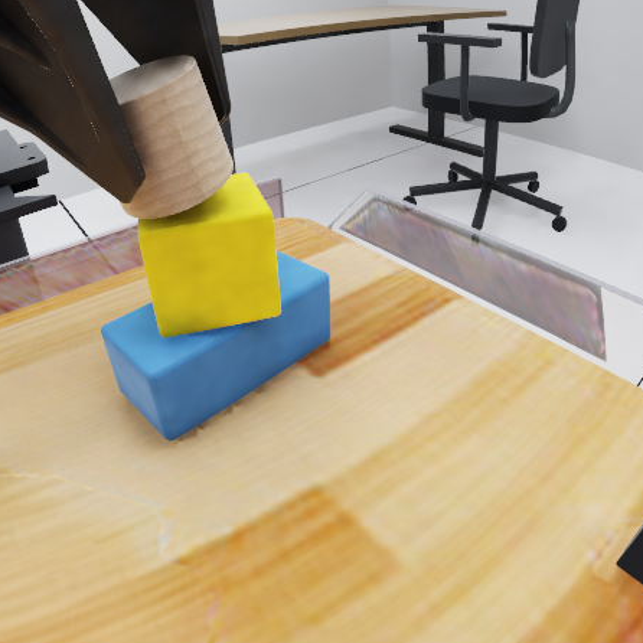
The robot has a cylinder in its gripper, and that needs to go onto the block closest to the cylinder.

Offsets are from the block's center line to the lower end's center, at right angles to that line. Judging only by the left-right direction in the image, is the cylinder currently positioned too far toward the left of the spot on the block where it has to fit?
Yes

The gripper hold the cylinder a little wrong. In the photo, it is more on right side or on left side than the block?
Left side

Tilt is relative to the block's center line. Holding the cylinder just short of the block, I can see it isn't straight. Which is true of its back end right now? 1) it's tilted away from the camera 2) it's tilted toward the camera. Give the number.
2

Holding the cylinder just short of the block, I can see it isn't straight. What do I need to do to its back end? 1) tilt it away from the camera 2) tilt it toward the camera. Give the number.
1

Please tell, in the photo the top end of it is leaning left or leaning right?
left

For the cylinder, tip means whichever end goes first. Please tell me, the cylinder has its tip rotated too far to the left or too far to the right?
Too far to the right.
